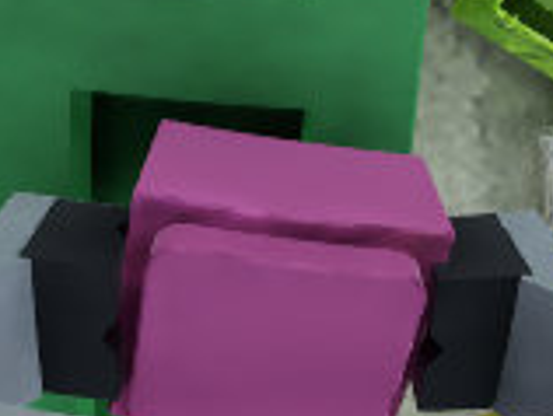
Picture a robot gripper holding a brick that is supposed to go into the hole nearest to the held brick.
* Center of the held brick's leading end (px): [272, 249]
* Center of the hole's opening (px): [184, 207]
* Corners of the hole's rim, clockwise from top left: [70, 88], [312, 109], [293, 308], [71, 286]
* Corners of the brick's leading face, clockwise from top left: [161, 118], [424, 155], [370, 355], [134, 323]
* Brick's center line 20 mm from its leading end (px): [270, 346]
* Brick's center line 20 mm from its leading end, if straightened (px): [273, 342]
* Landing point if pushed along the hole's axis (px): [272, 210]
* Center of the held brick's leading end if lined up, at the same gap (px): [176, 245]
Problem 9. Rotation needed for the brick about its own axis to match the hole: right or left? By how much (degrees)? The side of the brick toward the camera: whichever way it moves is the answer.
Left, 5.2°
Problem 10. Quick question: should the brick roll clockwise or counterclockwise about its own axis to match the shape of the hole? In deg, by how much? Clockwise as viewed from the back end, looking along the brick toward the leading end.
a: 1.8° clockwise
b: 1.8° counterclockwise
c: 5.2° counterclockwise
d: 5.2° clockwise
c
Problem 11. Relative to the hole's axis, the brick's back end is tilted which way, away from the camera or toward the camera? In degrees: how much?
Away, 1.6°
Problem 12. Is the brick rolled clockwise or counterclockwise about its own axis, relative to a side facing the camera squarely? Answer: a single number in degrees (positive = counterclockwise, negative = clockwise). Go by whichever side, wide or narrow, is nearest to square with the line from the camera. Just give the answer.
-8.2
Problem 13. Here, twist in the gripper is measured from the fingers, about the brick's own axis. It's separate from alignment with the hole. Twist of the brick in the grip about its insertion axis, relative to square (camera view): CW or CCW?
CW
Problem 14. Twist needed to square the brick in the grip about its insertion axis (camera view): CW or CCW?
CCW
